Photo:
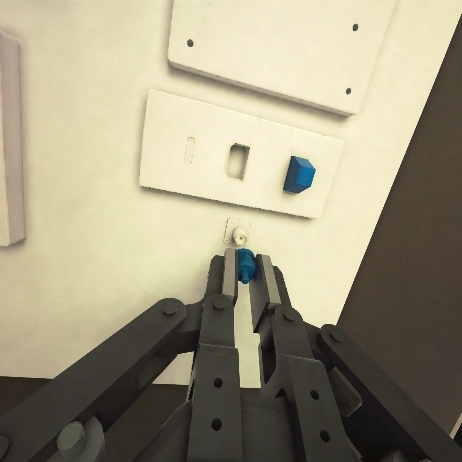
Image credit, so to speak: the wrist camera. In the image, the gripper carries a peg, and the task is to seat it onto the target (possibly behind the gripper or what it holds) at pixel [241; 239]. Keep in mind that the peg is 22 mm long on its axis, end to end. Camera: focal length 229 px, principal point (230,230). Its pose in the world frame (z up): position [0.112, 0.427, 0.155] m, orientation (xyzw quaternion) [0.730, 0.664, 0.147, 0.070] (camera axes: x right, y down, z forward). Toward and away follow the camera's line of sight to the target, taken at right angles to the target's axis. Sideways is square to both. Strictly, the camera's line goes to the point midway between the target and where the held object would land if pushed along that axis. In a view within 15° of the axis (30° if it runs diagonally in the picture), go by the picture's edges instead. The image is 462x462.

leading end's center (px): (243,257)
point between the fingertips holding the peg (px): (243,271)
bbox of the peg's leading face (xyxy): [231, 247, 254, 265]
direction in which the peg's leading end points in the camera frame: [0.00, -0.50, 0.86]
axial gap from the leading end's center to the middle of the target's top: 4.4 mm
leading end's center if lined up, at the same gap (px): (242,242)
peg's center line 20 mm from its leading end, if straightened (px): (249,272)
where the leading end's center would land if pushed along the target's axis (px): (241,254)
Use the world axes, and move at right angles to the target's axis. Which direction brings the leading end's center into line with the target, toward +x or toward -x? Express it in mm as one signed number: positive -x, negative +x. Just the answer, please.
+9.6
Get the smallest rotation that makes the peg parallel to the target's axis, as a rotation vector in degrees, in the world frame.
[-8, -12, 0]
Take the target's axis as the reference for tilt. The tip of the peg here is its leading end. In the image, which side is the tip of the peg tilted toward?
Right
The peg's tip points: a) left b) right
b
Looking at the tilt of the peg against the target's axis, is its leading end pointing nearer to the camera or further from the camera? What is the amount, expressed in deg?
nearer, 9 degrees
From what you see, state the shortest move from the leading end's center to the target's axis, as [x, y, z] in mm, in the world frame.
[-9.6, 0.4, 0.0]
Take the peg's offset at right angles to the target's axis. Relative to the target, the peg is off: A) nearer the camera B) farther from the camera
B
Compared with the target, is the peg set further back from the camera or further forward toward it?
Further back
